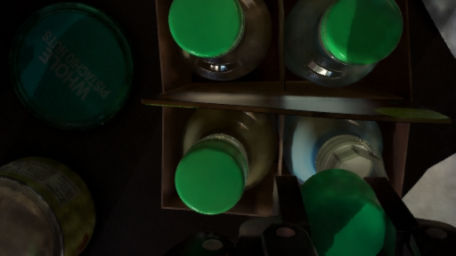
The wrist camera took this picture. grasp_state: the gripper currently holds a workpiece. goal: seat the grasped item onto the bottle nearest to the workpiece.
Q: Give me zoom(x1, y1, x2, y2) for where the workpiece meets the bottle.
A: zoom(250, 76, 430, 256)
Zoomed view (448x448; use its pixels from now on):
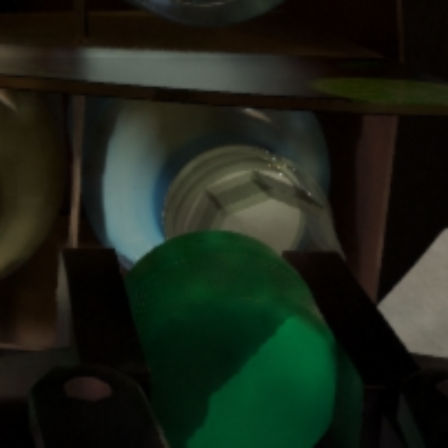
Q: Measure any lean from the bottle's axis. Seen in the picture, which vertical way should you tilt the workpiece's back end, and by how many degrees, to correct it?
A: Up, 10.0°
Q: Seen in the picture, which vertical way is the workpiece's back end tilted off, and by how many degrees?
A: Down, 10.0°
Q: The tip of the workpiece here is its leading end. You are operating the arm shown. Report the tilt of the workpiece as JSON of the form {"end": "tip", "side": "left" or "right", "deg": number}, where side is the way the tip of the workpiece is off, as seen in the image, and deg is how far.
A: {"end": "tip", "side": "left", "deg": 2.8}
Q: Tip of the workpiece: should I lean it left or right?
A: Right.
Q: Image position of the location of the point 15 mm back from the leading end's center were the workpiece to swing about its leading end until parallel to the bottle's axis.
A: (225, 355)
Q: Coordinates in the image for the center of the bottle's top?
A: (270, 260)
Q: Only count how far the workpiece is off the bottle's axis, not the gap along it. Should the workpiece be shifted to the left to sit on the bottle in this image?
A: No
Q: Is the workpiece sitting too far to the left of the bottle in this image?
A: Yes
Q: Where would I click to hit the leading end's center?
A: (207, 318)
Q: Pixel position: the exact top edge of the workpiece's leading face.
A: (213, 229)
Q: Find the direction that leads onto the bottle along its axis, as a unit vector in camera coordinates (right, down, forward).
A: [0.07, -0.14, 0.99]
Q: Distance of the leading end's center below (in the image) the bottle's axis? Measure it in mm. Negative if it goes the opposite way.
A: 3.9
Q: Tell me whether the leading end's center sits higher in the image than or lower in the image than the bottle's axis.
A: lower
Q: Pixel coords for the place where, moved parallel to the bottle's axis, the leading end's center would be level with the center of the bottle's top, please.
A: (191, 286)
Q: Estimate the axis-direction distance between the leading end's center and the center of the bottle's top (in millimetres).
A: 16.0 mm
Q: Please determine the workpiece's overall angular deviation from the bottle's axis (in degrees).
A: 10.4°
